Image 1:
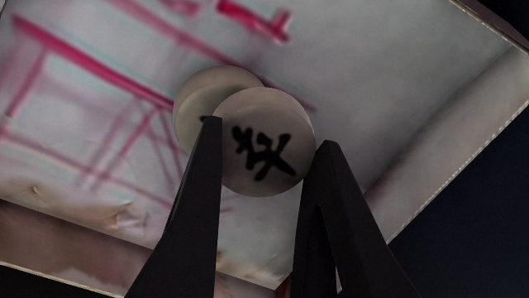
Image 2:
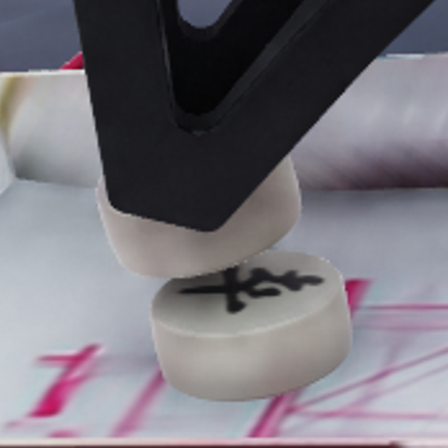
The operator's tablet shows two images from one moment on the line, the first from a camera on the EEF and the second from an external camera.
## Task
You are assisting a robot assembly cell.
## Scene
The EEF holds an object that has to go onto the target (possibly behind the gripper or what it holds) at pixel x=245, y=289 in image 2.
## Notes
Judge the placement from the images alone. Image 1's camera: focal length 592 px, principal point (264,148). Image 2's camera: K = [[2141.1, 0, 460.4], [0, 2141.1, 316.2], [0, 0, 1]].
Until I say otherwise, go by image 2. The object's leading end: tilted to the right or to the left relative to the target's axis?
Right
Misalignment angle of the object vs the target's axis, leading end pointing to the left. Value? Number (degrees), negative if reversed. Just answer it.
-6
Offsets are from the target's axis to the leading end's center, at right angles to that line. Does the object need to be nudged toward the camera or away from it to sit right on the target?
Toward it
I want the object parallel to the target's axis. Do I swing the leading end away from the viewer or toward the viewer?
Toward
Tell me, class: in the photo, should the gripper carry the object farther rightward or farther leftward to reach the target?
It should carry it farther rightward.
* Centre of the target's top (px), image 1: (224,127)
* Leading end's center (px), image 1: (258,133)
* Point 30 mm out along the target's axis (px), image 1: (234,204)
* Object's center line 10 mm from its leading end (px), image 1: (262,153)
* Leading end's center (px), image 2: (209,231)
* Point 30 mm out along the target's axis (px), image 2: (208,79)
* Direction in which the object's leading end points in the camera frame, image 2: [0.21, 0.85, 0.49]
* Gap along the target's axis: 5.9 mm
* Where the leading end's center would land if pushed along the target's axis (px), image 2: (217,270)
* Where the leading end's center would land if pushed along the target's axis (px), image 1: (255,120)
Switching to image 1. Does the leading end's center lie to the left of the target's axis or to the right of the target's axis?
Right
